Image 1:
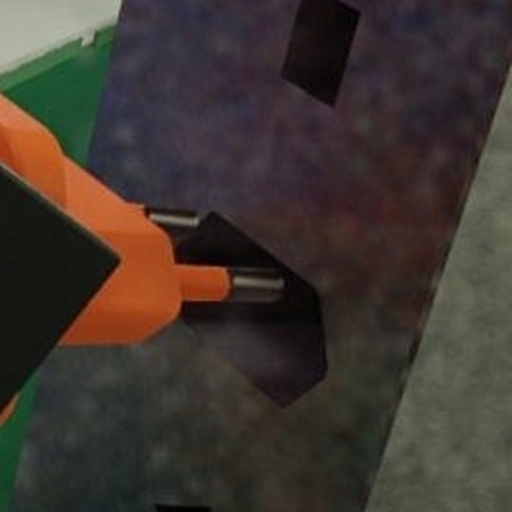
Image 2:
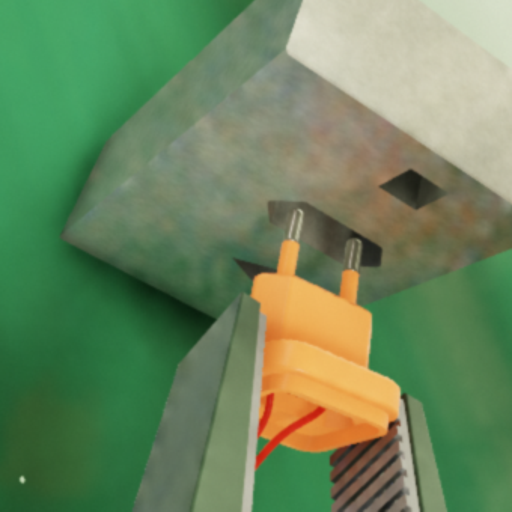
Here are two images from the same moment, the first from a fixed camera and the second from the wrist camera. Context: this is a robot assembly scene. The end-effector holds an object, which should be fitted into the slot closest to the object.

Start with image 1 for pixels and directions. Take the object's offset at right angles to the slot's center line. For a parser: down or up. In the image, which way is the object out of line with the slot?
up
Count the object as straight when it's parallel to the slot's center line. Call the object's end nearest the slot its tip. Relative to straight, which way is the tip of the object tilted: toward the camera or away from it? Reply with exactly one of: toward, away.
away
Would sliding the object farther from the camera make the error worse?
Yes
